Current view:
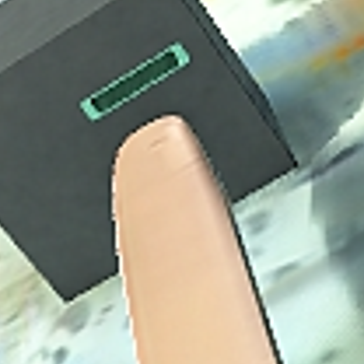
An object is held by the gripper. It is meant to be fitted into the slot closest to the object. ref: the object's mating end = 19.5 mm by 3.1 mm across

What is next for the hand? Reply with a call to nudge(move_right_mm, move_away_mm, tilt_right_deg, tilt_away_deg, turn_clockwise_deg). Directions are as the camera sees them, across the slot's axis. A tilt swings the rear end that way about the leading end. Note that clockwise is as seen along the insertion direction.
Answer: nudge(-0.1, -2.4, 1, 3, -2)

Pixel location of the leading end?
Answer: (149, 131)

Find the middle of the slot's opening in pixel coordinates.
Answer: (135, 82)

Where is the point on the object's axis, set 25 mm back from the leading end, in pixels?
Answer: (165, 191)

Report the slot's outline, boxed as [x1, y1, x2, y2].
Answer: [88, 49, 181, 114]

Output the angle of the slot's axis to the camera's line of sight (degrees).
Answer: 29

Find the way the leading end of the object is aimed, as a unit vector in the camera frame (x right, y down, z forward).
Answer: [-0.06, -0.43, 0.90]

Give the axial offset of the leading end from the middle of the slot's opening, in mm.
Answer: 17.0

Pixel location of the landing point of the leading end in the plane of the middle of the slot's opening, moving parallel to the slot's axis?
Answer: (138, 91)
